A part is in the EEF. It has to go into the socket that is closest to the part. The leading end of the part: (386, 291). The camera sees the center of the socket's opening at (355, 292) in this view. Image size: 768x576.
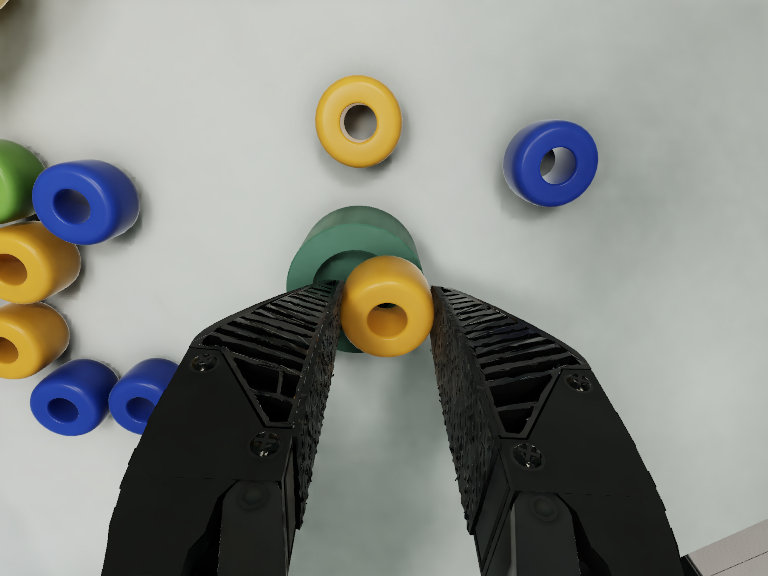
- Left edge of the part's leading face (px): (345, 290)
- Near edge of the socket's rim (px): (357, 249)
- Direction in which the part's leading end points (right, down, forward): [-0.01, -0.44, 0.90]
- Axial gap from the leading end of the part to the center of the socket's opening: 1.3 mm
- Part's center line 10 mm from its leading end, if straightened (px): (386, 304)
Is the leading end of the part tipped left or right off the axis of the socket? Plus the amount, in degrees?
0°
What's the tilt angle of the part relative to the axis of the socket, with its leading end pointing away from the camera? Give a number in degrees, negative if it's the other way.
-5
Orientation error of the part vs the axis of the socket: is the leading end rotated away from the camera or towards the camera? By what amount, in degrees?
5° towards
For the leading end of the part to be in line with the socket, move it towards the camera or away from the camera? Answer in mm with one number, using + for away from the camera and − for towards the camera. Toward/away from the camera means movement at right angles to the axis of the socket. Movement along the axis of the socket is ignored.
1.2
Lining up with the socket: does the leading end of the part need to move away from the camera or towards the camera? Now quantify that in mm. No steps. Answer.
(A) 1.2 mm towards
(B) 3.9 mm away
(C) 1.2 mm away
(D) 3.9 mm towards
C
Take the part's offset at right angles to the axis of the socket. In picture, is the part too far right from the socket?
Yes
